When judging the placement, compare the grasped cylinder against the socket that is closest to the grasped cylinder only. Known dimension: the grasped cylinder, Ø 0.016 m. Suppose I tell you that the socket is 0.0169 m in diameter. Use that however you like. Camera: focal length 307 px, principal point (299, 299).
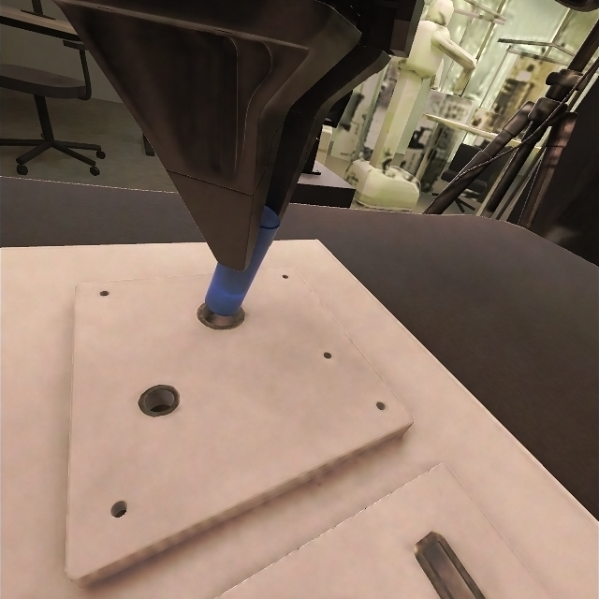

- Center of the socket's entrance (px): (221, 313)
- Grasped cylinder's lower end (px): (222, 303)
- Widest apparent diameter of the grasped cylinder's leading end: 36 px
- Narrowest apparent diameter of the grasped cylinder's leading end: 25 px
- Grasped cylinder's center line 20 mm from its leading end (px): (235, 271)
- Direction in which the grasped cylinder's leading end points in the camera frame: [-0.43, 0.65, 0.62]
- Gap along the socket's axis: 6.0 mm
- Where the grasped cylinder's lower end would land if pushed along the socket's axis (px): (221, 313)
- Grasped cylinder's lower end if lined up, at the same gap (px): (222, 303)

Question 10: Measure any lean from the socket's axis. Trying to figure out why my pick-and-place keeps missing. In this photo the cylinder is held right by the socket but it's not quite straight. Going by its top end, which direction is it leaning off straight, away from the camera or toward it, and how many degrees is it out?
Toward the camera, 8°

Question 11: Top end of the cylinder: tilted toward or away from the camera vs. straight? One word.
toward

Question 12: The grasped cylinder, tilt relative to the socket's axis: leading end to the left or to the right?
Left
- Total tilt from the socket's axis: 14°
